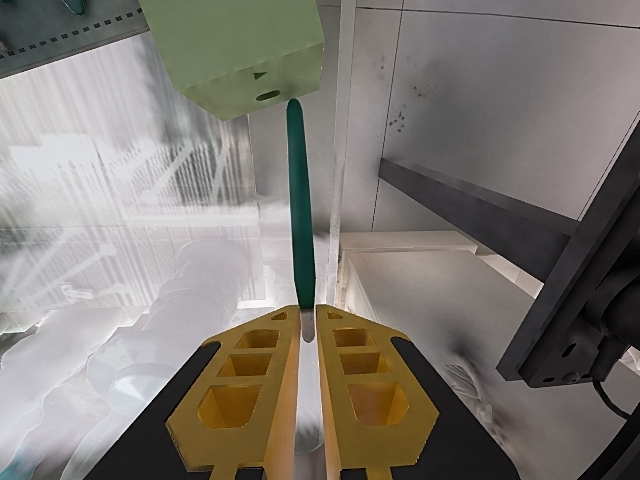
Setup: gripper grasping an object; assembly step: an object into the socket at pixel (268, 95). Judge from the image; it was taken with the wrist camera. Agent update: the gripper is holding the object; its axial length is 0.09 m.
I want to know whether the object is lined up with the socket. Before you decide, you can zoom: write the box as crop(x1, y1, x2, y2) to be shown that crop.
crop(230, 40, 380, 190)
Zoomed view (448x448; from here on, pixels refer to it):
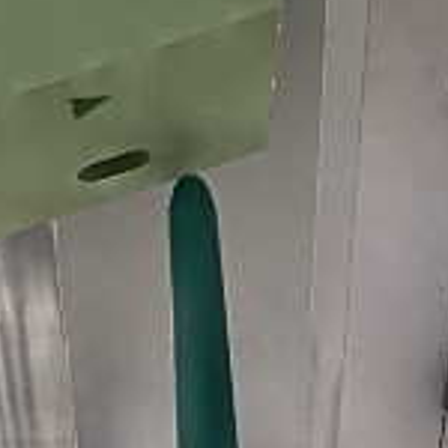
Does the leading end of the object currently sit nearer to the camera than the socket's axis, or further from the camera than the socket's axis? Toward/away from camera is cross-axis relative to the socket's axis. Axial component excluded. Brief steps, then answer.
Leading end at (190, 177), socket at (114, 166)
Gap along the axis ≈ 1.9 mm
Pushed straight in, it lands at (184, 158)
Its miss has a component of 14.1 px further from the camera
Scale that way ≈ 3.6 px/mm
Offset = 14.1 / 3.6 = 3.9 mm
So: Further
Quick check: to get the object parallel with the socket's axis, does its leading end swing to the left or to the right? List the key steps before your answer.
Leading end at (190, 177)
20 mm back along its center line: (202, 371)
If it were straight, that would be at (245, 364)
The difference has a component of 42.9 px to the left
At about 8.7 px/mm, that's 42.9 / 8.7 = 4.9 mm
Its rear end leans asin(4.9 / 20) = 14° that way, so its leading end points to the right
So: Left
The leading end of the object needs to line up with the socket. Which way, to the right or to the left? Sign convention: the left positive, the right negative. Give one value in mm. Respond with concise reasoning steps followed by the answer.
Leading end at (190, 177), socket at (114, 166)
Gap along the axis ≈ 1.9 mm
Pushed straight in, it lands at (184, 158)
Its miss has a component of 69.0 px to the right
Scale that way ≈ 9.56 px/mm
Offset = 69.0 / 9.56 = 7.2 mm
So: 7.2
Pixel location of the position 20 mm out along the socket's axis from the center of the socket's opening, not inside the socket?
(177, 363)
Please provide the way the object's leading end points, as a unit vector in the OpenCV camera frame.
[-0.05, -0.97, -0.24]
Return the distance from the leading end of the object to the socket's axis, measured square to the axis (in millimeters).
8.2 mm
